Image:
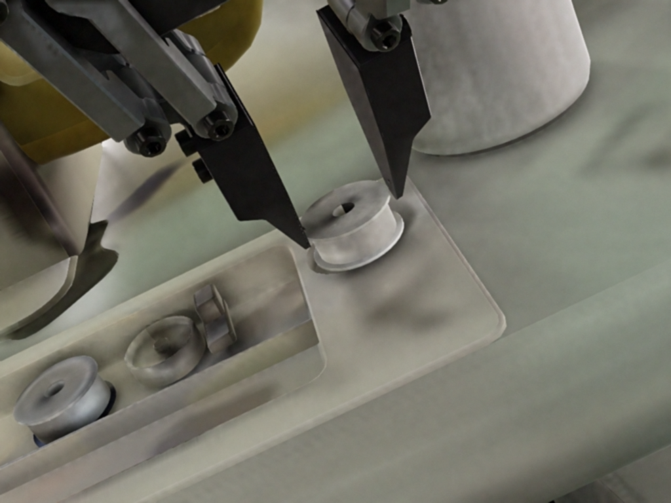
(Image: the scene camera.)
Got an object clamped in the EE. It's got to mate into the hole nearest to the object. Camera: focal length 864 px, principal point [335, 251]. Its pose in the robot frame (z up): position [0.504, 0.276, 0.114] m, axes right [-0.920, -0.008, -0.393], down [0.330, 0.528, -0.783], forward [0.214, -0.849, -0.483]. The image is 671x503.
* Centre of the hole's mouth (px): [352, 241]
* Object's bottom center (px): [359, 240]
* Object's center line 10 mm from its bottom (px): [344, 210]
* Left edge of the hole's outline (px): [306, 264]
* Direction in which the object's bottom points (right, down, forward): [0.40, 0.78, 0.49]
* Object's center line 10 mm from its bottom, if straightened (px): [344, 210]
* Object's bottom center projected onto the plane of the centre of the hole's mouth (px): [361, 246]
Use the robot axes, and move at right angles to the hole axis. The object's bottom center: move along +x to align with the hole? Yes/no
Yes
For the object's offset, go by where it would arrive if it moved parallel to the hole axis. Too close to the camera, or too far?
Too close.
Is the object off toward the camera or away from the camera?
toward the camera
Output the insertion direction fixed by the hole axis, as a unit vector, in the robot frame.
[0.00, 0.00, -1.00]
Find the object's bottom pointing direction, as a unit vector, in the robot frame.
[-0.01, -0.01, -1.00]
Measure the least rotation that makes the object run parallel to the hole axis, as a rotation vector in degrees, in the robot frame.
[1, 0, 0]
